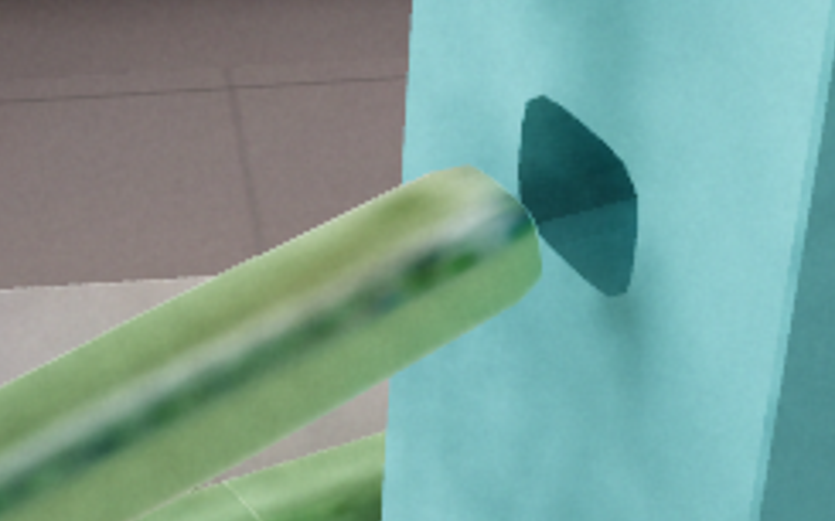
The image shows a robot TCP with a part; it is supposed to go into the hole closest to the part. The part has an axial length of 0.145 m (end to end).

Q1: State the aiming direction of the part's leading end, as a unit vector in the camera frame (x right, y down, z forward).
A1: [0.83, -0.42, 0.37]
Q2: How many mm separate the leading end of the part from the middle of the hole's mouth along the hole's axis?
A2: 7.7 mm
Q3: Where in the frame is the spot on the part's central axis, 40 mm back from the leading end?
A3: [99, 435]
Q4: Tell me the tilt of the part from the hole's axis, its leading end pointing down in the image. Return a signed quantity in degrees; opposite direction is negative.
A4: -12
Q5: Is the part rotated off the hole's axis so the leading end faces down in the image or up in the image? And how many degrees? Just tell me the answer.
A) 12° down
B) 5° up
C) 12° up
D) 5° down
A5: C
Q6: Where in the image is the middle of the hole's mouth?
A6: [575, 195]
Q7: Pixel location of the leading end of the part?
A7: [511, 216]
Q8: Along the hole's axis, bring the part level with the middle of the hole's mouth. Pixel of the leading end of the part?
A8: [584, 197]
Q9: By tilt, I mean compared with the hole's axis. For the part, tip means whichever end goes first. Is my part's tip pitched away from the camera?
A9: No.
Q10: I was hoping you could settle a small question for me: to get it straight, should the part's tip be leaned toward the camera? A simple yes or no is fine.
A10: No
